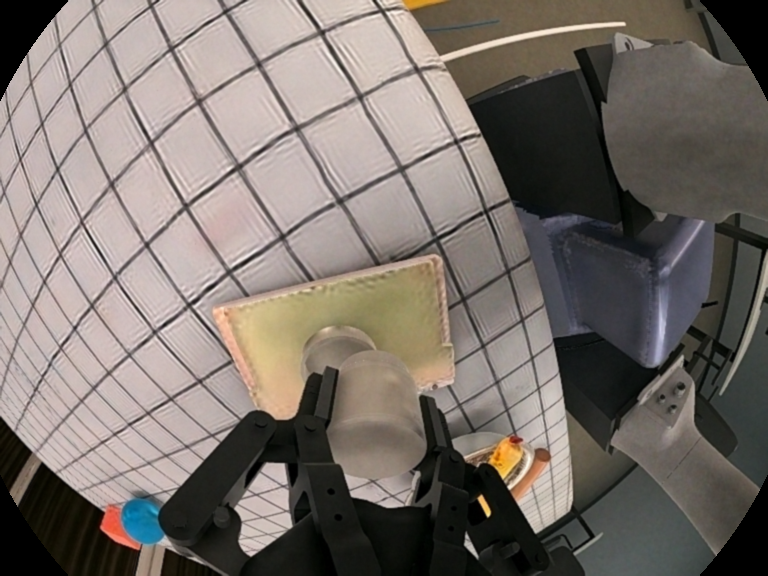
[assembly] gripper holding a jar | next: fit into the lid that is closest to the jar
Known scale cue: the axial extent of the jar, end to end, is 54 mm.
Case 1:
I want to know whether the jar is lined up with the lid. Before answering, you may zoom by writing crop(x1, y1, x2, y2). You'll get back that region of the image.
crop(270, 280, 520, 530)
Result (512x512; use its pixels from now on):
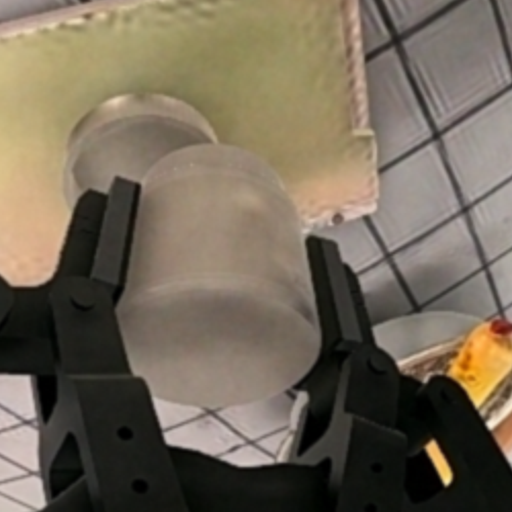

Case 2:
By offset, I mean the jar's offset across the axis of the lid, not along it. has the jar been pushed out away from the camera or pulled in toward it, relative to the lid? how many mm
pushed out away from the camera, 7 mm

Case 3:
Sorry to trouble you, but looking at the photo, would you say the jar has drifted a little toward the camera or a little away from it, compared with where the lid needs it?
away

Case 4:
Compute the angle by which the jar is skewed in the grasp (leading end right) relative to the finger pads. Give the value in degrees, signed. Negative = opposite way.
-0.2

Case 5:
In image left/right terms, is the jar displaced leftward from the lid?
No

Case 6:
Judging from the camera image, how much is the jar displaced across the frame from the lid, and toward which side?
18 mm toward the right

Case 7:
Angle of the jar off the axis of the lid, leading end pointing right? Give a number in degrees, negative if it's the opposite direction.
+9.9

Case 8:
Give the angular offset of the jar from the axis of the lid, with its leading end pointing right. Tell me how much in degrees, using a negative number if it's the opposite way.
+9.9

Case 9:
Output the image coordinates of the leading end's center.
[212, 203]

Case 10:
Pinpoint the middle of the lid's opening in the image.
[145, 185]

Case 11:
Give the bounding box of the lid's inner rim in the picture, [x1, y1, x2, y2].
[69, 121, 218, 240]

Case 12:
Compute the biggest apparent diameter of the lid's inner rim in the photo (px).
149 px

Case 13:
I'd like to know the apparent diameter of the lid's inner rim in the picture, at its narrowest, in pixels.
118 px

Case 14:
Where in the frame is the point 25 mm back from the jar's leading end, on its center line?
[212, 266]

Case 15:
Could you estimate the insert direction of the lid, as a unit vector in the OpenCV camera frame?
[-0.20, -0.36, 0.91]

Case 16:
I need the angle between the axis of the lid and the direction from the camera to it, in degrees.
37.3°

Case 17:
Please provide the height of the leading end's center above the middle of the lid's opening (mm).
5 mm

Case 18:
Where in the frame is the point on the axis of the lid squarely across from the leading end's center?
[146, 196]

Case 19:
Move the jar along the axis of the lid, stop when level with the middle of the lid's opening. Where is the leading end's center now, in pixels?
[208, 192]

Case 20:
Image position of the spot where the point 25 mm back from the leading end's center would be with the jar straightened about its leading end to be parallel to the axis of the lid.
[229, 264]
